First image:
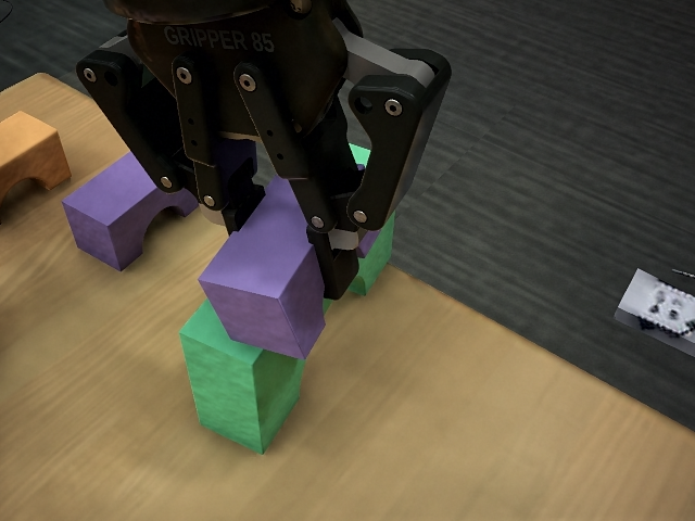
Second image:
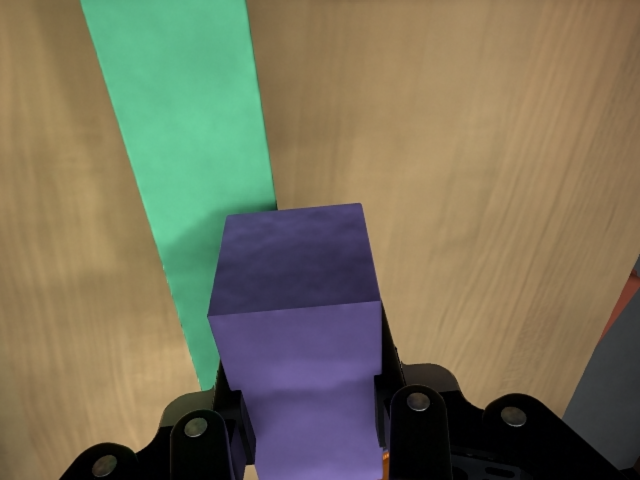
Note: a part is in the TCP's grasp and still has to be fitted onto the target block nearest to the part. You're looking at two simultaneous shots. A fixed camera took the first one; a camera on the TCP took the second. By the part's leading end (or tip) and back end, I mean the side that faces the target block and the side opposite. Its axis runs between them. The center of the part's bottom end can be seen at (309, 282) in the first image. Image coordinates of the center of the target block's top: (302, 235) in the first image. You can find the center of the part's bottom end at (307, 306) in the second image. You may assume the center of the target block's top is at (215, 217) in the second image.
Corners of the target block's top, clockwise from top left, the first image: (338, 139), (401, 159), (252, 365), (176, 332)
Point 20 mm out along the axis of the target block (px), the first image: (301, 204)
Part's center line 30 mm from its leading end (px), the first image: (289, 232)
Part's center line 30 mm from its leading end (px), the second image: (309, 387)
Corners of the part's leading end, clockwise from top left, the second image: (225, 215), (362, 202), (368, 375), (266, 384)
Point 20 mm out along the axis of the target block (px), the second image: (222, 252)
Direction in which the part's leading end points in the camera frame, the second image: [-0.04, -0.61, 0.80]
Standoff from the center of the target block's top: 10 mm
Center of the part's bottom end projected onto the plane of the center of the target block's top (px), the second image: (299, 288)
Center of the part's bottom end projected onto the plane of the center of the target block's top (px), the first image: (309, 297)

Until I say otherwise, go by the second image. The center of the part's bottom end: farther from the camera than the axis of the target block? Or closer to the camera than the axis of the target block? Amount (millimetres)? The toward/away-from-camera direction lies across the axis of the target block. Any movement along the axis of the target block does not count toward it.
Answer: Farther, 34 mm

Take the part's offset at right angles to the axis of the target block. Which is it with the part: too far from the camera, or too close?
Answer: Too far from the camera, 34 mm.

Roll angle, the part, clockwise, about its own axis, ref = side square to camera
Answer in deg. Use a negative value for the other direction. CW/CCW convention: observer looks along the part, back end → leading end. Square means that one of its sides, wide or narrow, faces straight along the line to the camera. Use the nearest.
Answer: -4.4

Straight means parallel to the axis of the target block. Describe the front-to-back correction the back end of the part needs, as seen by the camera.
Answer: Leaning toward the camera

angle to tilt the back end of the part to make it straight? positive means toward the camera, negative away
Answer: +4.2°

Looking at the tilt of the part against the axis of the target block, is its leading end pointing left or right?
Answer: Right

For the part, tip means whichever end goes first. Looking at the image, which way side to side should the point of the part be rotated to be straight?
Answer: Left

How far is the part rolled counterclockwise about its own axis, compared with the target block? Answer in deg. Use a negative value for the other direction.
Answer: +0.6

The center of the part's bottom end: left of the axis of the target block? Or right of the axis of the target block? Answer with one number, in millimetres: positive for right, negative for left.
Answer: +18

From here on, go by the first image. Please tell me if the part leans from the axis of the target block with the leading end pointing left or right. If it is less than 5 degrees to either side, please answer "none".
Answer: Right

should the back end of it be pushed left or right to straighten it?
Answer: right

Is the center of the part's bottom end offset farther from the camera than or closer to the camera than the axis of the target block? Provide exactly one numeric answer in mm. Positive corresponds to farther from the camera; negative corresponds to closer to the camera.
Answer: -39

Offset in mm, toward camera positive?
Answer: 39 mm

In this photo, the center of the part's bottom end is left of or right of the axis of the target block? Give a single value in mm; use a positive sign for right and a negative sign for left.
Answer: +3

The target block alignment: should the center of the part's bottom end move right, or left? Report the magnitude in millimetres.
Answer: Left, 3 mm
